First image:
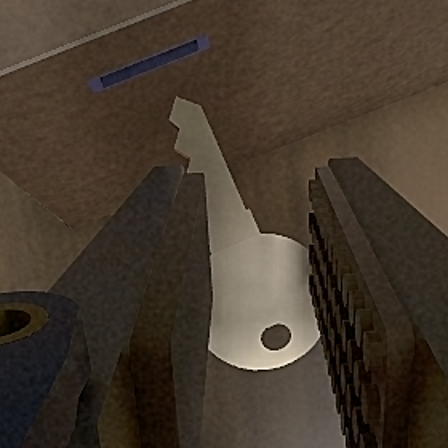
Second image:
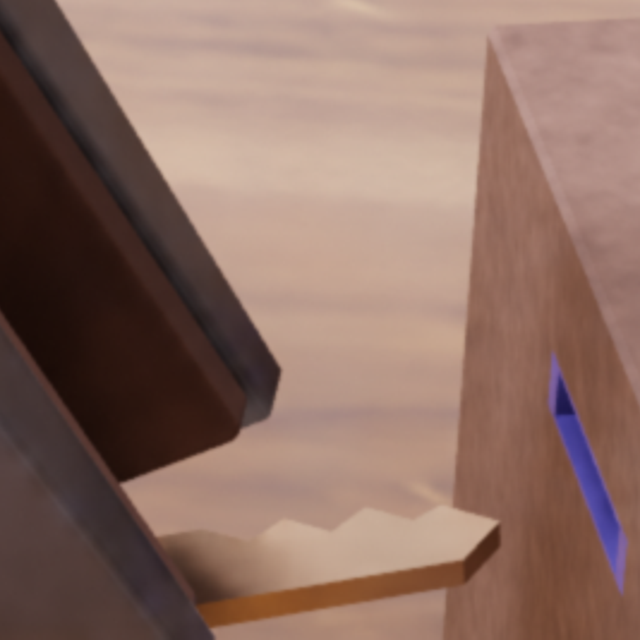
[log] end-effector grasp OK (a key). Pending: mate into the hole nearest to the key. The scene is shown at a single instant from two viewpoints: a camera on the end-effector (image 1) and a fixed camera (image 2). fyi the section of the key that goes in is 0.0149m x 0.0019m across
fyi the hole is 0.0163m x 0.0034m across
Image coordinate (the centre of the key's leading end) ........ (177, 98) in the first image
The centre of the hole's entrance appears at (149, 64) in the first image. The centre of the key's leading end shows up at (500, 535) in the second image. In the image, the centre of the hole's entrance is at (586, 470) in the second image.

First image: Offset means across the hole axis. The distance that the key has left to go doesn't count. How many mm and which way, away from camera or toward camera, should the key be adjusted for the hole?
3 mm toward the camera.

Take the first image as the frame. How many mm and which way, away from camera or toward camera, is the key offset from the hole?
3 mm away from the camera.

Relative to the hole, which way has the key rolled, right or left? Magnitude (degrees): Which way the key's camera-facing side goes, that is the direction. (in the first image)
0.9 degrees right

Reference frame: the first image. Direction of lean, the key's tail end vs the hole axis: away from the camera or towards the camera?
away

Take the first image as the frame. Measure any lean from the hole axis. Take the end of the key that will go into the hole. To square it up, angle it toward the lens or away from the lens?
Away from the lens

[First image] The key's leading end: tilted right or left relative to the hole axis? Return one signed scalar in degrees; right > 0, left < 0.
-0.7
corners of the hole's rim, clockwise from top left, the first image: (97, 78), (196, 39), (199, 50), (103, 88)
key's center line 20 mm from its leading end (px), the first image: (224, 213)
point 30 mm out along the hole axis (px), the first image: (216, 238)
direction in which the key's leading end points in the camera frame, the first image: [-0.37, -0.93, 0.06]
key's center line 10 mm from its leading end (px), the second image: (338, 560)
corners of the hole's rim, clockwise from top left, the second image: (558, 371), (619, 527), (615, 573), (554, 415)
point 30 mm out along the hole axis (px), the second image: (97, 502)
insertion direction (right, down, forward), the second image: [0.99, -0.04, 0.15]
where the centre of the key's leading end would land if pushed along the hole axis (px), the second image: (591, 529)
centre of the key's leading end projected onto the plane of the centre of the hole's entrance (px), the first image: (165, 67)

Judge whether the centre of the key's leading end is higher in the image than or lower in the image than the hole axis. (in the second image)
lower
